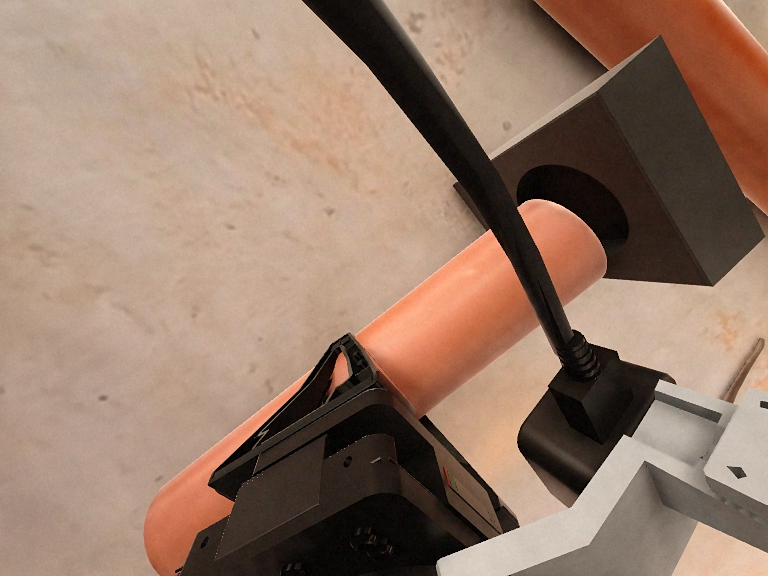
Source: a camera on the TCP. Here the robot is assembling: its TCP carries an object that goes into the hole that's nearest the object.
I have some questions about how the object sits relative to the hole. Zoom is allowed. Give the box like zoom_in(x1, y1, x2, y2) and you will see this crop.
zoom_in(330, 100, 710, 480)
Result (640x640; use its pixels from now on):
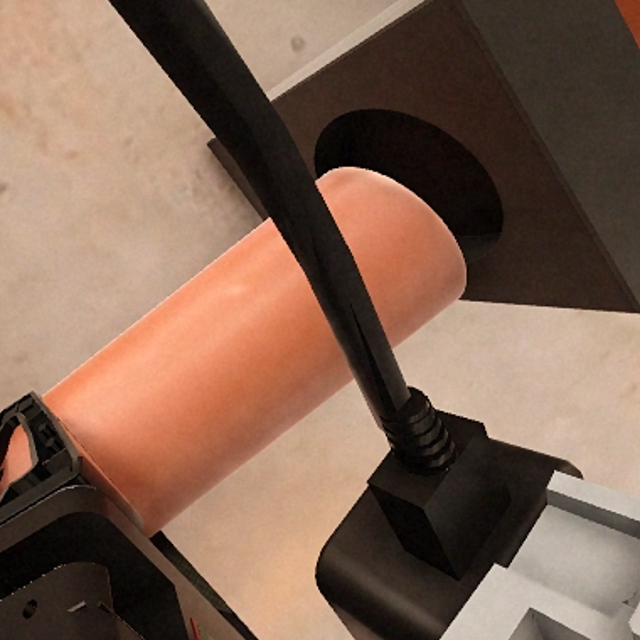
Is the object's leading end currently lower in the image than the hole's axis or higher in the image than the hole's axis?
Lower
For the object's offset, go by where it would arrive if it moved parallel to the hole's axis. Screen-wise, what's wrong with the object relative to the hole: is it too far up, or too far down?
It's too far down on the screen.
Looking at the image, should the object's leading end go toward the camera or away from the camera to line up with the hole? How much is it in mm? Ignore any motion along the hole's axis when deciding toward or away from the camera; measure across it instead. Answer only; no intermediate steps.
Toward, 10.6 mm
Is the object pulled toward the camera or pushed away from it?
pushed
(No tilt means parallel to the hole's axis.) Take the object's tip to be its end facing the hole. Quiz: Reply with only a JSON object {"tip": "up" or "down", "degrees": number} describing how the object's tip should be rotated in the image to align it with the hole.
{"tip": "up", "degrees": 4}
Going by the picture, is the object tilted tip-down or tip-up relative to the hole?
tip-down
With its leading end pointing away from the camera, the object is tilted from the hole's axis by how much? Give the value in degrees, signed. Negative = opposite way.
-3
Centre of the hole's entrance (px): (394, 194)
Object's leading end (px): (382, 238)
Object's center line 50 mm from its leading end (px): (263, 331)
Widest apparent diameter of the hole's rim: 207 px
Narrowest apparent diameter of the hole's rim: 134 px
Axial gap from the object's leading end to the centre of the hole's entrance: 7.2 mm
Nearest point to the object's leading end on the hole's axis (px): (378, 208)
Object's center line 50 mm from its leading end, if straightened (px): (273, 338)
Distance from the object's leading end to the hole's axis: 13.2 mm
